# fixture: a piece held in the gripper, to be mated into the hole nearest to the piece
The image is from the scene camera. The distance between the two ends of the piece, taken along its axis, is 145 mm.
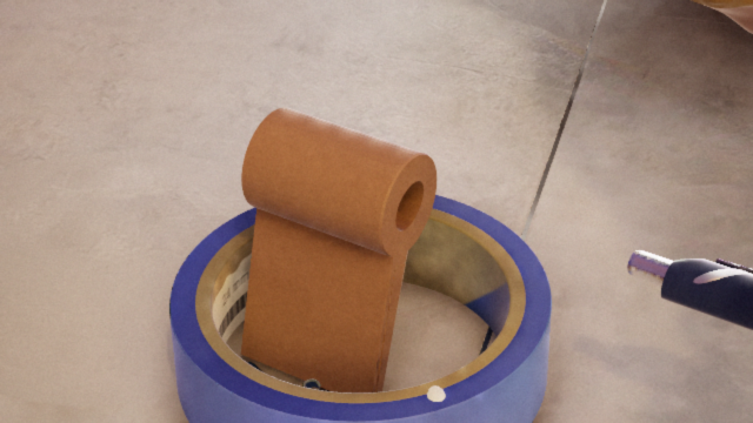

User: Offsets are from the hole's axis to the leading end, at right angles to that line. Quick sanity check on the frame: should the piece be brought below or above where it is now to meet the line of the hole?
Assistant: Below
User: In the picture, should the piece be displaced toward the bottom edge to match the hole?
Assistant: Yes
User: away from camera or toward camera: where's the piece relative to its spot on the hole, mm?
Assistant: away from camera, 2.6 mm
